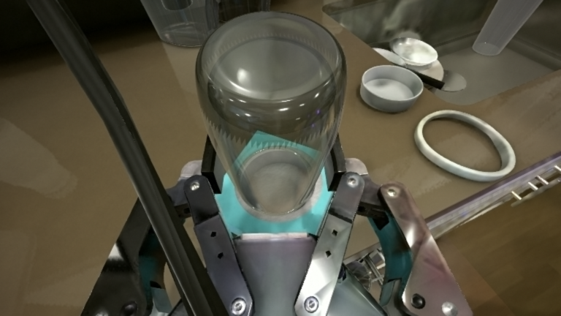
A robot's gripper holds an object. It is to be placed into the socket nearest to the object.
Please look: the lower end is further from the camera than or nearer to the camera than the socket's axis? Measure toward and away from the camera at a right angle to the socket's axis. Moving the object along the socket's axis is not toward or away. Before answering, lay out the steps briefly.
Lower end at (274,179), socket at (278,179)
Gap along the axis ≈ 19.3 mm
Pushed straight in, it lands at (276,189)
Its miss has a component of 9.9 px nearer to the camera
Scale that way ≈ 0.93 px/mm
Offset = 9.9 / 0.93 = 10.6 mm
Answer: nearer
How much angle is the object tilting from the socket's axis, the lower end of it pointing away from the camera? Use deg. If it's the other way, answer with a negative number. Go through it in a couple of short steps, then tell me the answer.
If it were straight, the object would be seen about 31° from end-on
It's seen about 23° from end-on
Its top leans 31 - 23 = 8° nearer to the camera, so its lower end points further from the camera
Answer: +8
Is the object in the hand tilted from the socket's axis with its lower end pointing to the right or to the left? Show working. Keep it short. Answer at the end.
Lower end at (274,179)
50 mm back along its center line: (274,150)
If it were straight, that would be at (269,141)
The difference has a component of 3.6 px to the right
At about 1.48 px/mm, that's 3.6 / 1.48 = 2.4 mm
Its top leans asin(2.4 / 50) = 3° that way, so its lower end points to the left
Answer: left
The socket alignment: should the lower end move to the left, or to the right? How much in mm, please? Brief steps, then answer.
Lower end at (274,179), socket at (278,179)
Gap along the axis ≈ 19.3 mm
Pushed straight in, it lands at (276,189)
Its miss has a component of 3.1 px to the left
Scale that way ≈ 1.06 px/mm
Offset = 3.1 / 1.06 = 2.9 mm
Answer: right, 2.9 mm
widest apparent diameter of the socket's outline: 74 px
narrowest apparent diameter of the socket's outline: 64 px
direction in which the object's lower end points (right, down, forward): [-0.01, 0.47, 0.88]
